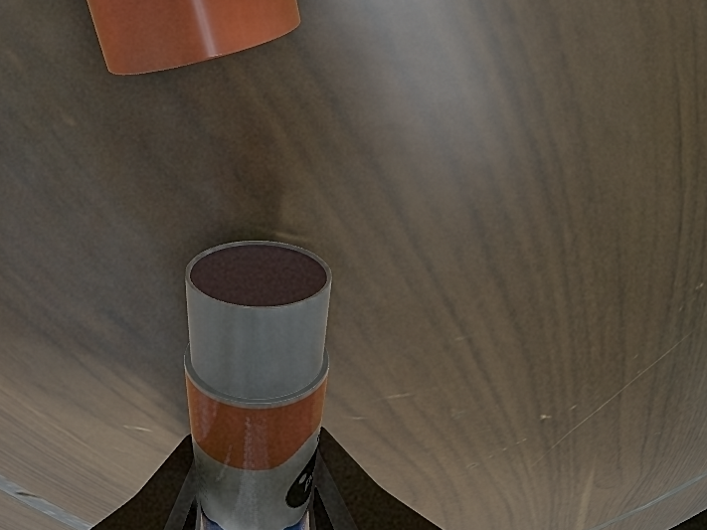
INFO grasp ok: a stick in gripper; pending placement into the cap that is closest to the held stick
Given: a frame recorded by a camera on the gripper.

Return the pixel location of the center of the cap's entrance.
[202, 39]

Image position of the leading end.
[258, 269]

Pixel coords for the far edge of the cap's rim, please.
[199, 27]

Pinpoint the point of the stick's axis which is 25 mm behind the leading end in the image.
[256, 384]

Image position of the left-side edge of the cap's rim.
[115, 65]

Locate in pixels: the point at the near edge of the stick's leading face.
[272, 308]

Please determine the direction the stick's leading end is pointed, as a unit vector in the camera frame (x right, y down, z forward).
[0.03, -0.89, -0.46]

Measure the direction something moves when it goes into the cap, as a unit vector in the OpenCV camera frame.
[-0.19, -0.75, -0.63]

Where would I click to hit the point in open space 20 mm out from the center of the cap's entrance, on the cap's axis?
[234, 163]

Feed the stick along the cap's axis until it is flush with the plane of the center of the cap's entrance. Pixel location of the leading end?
[200, 48]

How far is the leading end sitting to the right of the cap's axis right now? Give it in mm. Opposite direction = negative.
-0.6

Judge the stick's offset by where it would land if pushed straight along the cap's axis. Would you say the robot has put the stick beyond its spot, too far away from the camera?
No

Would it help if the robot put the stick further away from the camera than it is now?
Yes

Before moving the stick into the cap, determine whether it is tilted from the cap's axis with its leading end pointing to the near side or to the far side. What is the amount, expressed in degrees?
far side, 10°

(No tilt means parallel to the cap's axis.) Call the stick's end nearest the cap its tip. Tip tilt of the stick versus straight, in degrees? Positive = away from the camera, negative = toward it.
+10°

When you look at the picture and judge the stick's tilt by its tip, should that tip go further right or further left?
The tip should go further left.

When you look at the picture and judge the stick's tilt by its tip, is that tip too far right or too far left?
The tip is too far right.
